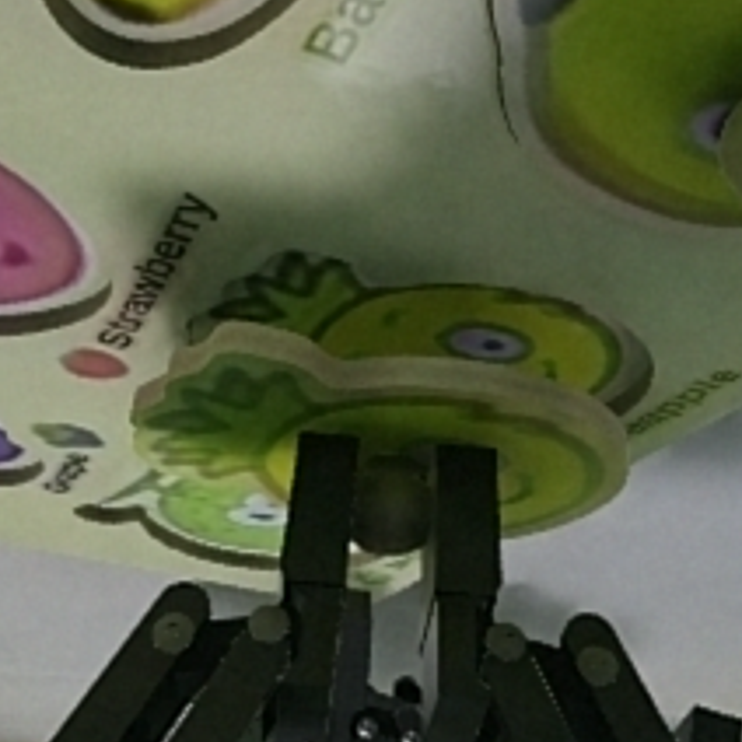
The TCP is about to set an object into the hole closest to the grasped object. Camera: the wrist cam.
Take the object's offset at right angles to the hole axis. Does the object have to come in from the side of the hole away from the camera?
No

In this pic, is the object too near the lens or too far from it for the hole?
Too near

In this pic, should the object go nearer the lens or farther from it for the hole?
Farther

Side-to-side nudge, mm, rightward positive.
5 mm

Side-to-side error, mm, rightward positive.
-5 mm

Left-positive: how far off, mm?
5 mm
